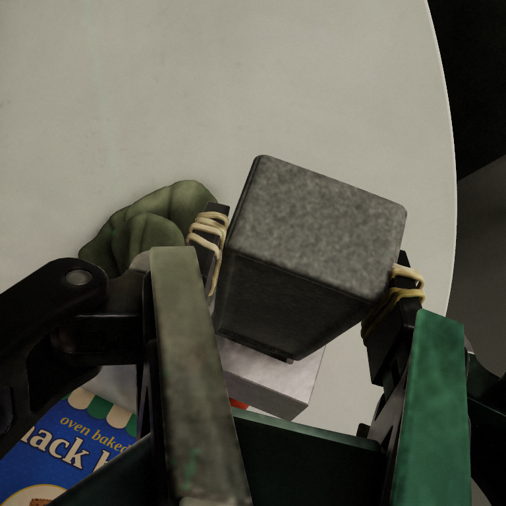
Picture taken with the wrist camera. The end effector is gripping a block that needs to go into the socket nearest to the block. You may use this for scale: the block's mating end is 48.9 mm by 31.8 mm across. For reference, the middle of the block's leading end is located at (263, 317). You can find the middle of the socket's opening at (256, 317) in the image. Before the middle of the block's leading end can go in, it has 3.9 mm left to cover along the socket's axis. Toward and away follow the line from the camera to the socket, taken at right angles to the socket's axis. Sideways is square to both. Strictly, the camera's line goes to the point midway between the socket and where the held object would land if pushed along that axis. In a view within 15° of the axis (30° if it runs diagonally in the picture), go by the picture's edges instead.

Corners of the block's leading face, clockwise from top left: (233, 276), (312, 305), (295, 361), (212, 331)
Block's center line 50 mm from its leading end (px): (278, 293)
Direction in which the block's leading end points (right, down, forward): [-0.10, 0.34, 0.94]
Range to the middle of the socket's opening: 25.7 cm
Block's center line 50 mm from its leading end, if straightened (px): (282, 274)
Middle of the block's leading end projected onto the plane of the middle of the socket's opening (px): (262, 320)
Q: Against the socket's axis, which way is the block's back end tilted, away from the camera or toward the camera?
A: Toward
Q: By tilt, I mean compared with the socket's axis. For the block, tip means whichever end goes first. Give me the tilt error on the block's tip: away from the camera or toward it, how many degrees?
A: Away from the camera, 10°
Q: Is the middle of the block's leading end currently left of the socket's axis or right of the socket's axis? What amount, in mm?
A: Right, 3.4 mm
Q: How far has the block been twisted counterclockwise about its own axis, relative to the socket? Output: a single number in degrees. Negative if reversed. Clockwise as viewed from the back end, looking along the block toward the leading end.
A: +2
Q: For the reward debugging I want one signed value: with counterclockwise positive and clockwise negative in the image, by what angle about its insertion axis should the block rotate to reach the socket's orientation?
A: -2°
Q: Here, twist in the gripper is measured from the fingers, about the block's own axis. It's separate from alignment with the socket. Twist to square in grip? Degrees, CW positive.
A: -7°
